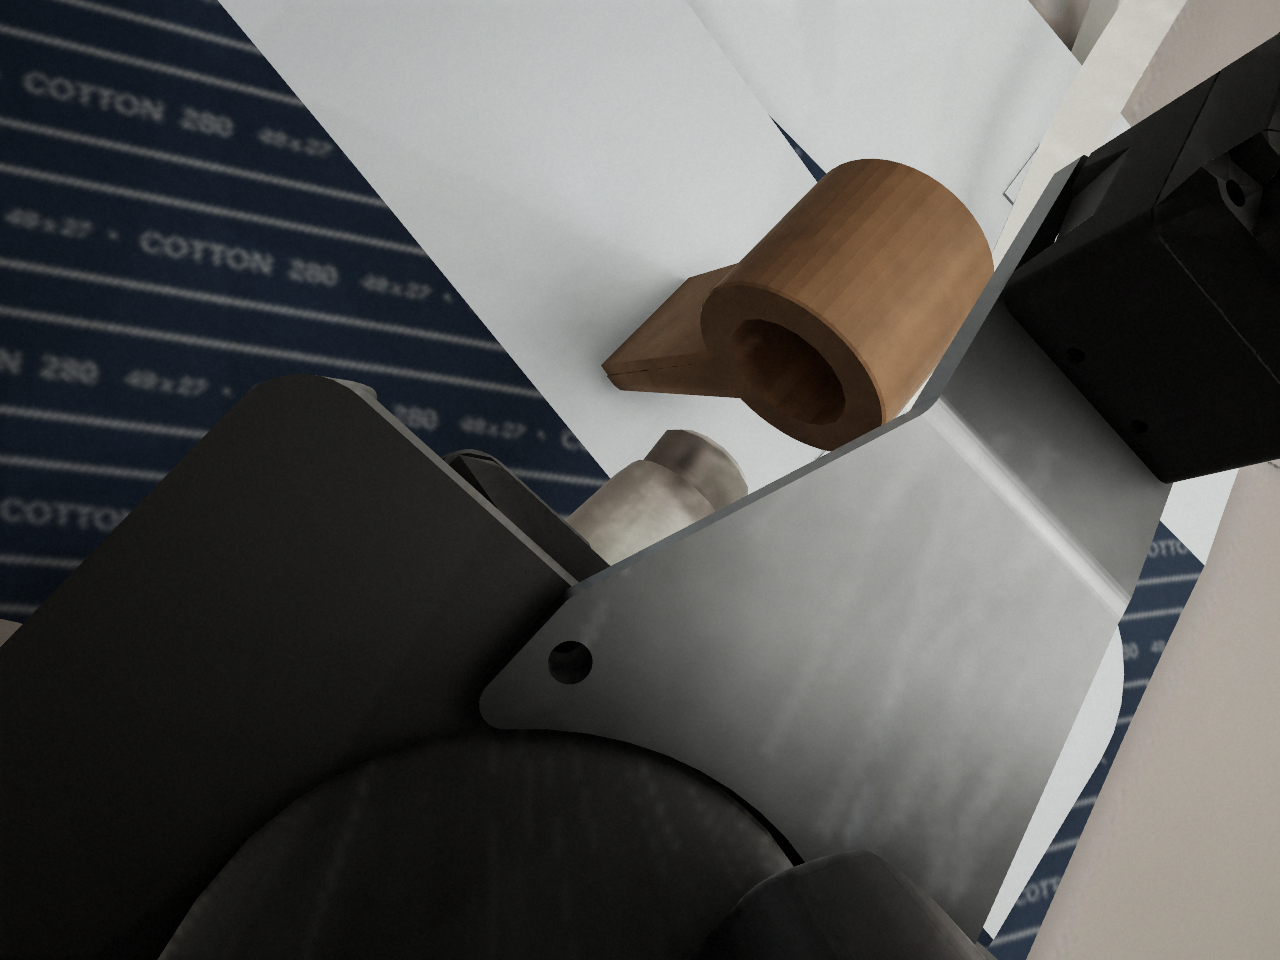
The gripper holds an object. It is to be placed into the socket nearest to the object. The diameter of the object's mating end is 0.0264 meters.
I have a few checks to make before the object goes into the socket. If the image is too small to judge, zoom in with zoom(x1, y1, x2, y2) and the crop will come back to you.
zoom(530, 190, 890, 550)
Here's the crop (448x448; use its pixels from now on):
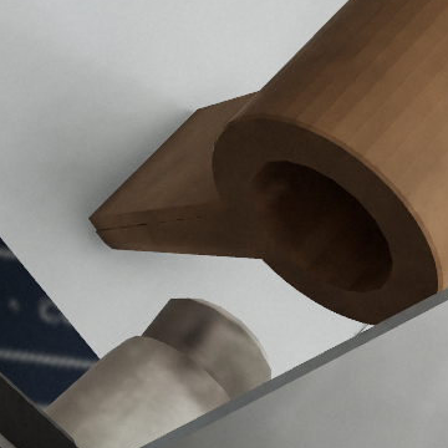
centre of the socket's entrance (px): (318, 228)
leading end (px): (223, 337)
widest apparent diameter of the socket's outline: 172 px
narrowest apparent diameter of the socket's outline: 88 px
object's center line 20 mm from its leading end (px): (152, 423)
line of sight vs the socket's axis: 60°
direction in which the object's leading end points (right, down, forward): [0.61, -0.71, 0.36]

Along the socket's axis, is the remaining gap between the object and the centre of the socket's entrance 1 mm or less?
no
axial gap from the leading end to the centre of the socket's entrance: 18.9 mm
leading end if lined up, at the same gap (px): (246, 309)
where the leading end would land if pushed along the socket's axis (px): (290, 262)

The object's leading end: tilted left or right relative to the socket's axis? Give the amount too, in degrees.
left, 2°

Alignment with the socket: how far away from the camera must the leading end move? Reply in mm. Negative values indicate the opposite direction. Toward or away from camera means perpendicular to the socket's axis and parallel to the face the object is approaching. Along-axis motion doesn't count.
-15.2

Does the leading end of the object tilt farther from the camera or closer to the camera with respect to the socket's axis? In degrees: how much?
farther, 3°

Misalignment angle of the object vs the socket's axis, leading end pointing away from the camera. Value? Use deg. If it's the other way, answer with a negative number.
3
